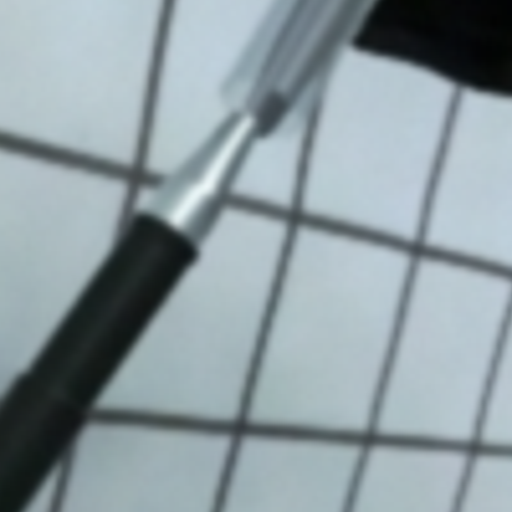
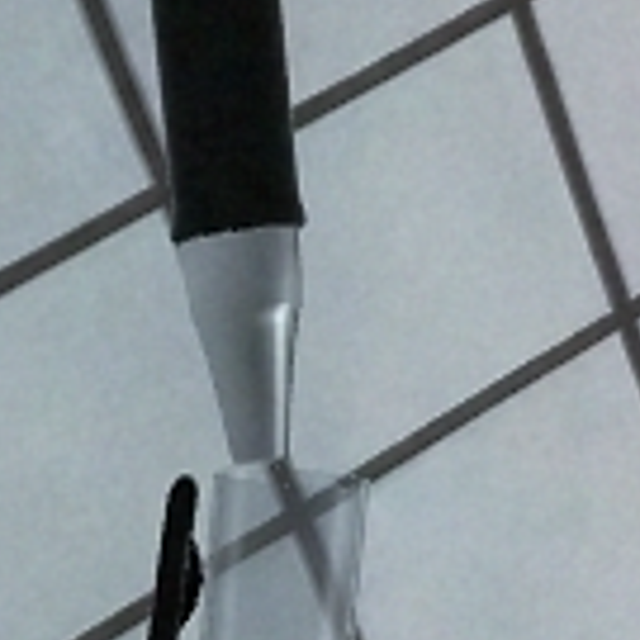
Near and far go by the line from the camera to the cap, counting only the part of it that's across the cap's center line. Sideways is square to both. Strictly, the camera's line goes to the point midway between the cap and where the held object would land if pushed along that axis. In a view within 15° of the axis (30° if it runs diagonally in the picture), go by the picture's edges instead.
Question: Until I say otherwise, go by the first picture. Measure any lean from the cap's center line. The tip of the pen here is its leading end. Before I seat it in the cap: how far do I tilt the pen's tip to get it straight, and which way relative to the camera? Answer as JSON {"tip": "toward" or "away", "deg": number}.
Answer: {"tip": "away", "deg": 11}

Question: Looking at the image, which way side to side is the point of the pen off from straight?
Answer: Right

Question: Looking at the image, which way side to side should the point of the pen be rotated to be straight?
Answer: Left

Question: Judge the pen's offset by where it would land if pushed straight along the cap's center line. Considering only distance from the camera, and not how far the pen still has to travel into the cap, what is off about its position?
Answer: It is too far from the camera
